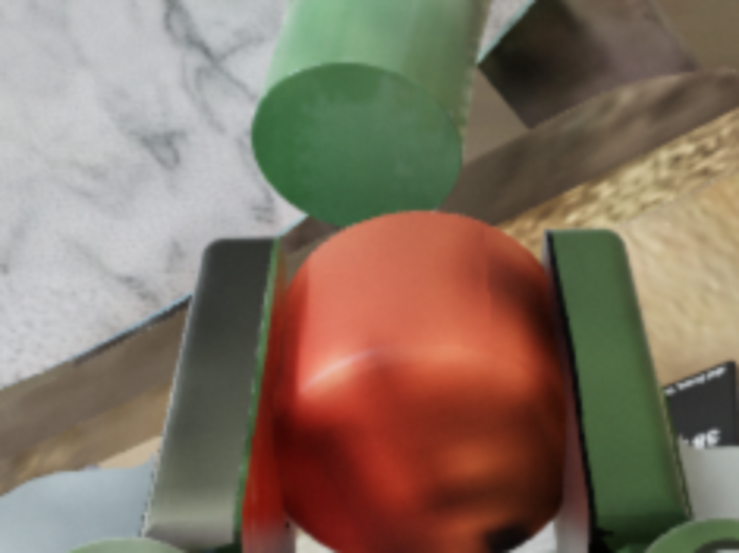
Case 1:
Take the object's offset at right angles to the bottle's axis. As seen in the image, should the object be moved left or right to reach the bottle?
Left
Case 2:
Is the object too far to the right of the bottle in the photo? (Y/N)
Y
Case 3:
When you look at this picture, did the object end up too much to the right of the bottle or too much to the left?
right
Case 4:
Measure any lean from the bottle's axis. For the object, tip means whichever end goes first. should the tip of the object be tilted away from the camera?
no
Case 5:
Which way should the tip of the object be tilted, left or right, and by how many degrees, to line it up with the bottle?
Right, 6 degrees
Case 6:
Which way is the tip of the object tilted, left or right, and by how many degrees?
Left, 6 degrees
